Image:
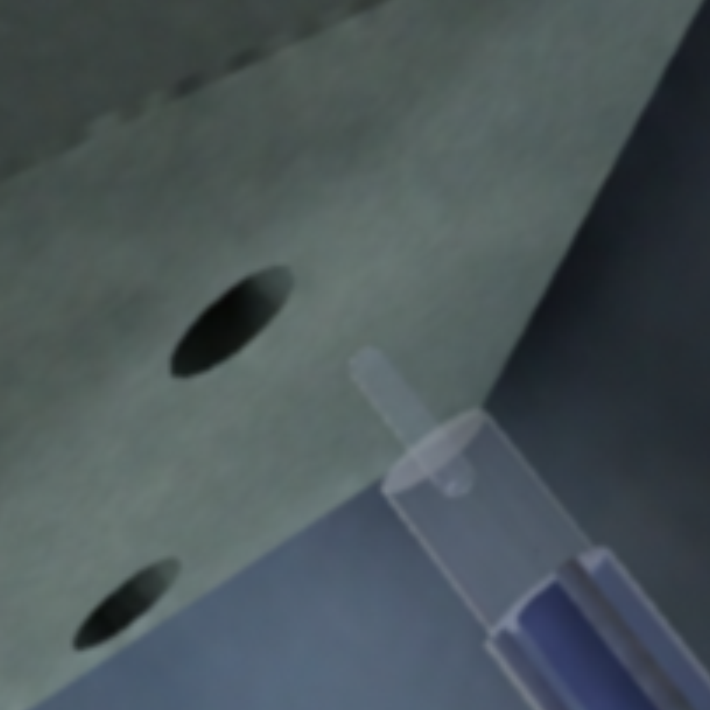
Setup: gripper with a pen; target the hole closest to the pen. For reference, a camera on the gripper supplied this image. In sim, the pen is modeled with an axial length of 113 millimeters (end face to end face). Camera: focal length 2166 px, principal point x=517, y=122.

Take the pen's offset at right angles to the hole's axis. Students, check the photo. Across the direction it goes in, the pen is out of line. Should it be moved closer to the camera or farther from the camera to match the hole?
Farther

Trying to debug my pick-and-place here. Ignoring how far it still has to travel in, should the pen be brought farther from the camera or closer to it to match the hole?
Farther

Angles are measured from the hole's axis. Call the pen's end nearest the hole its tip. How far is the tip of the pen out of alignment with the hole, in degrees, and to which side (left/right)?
4.0 degrees, right

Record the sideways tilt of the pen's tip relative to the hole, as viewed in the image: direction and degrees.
Right, 4.0°

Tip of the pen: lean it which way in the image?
Left

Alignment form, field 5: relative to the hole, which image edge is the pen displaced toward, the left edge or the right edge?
Right edge

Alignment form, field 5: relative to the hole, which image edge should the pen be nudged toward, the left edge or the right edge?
Left edge
